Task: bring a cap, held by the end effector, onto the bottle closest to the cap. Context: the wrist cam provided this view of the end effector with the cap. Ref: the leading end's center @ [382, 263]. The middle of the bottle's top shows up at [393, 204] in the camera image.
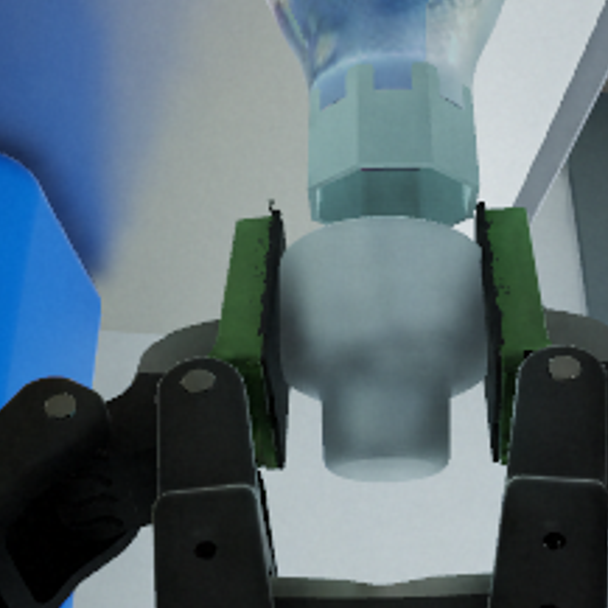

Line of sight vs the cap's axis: 63°
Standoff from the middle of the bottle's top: 6.4 mm
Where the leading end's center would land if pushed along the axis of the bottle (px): [382, 229]

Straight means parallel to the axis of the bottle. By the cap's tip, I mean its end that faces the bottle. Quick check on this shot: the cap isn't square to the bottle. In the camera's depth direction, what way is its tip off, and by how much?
Away from the camera, 4°

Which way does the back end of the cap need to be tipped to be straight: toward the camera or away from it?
The back end needs to be tipped away from the camera.

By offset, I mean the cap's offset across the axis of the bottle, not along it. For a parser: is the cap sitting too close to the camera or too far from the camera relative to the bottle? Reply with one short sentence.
It is too far from the camera.

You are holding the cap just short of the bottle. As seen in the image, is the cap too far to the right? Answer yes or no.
No
